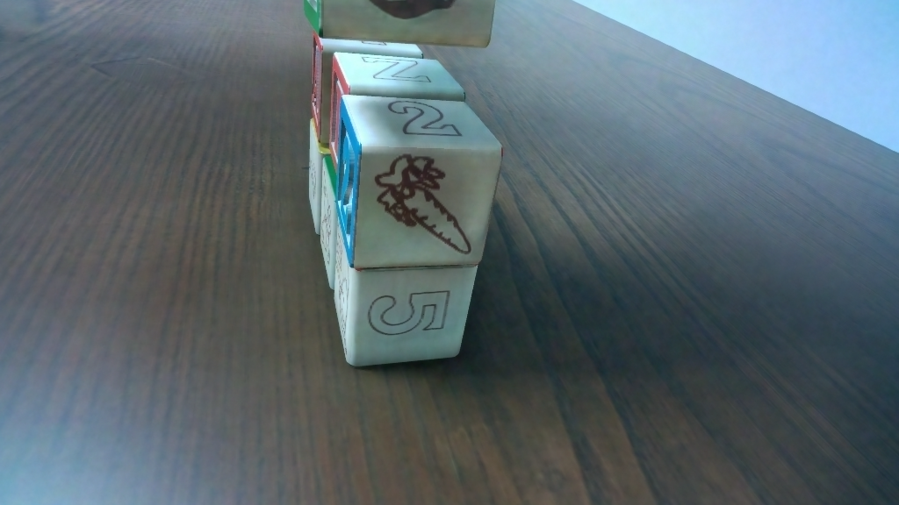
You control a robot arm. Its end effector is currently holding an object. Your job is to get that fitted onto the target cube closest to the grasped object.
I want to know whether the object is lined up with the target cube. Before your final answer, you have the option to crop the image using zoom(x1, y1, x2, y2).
zoom(210, 0, 570, 360)
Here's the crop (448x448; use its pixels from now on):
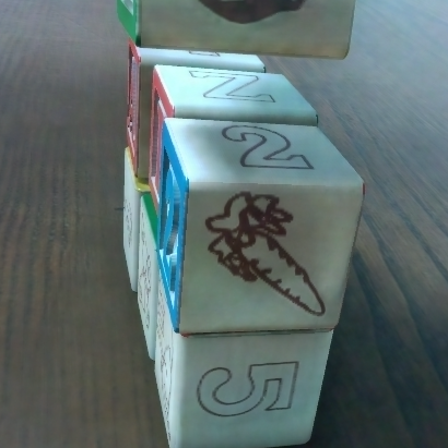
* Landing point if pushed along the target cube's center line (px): [215, 144]

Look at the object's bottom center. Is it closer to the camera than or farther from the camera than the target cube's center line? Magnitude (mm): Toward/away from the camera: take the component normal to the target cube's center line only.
Closer, 1.8 mm

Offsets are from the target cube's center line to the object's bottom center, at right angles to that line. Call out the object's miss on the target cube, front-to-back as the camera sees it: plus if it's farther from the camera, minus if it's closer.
-1.8 mm
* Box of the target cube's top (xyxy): [162, 113, 369, 183]
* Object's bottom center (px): [224, 39]
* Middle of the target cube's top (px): [259, 146]
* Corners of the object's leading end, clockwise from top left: [116, 19], [289, 32], [348, 63], [136, 50]

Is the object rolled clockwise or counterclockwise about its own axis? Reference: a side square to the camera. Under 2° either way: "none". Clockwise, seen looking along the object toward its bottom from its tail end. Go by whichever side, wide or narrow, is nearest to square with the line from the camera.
Counterclockwise
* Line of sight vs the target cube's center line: 70°
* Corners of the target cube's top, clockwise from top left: [162, 113], [317, 123], [369, 183], [184, 177]

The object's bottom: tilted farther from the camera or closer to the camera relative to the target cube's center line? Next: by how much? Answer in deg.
Closer, 4°

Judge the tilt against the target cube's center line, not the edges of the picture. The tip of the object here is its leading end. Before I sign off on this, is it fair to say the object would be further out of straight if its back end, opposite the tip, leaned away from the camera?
Yes

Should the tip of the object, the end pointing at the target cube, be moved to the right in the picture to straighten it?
No

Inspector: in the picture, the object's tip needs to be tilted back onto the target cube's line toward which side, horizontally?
Left

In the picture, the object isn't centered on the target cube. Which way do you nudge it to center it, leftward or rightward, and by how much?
Rightward, 7.6 mm

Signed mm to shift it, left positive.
-7.6 mm
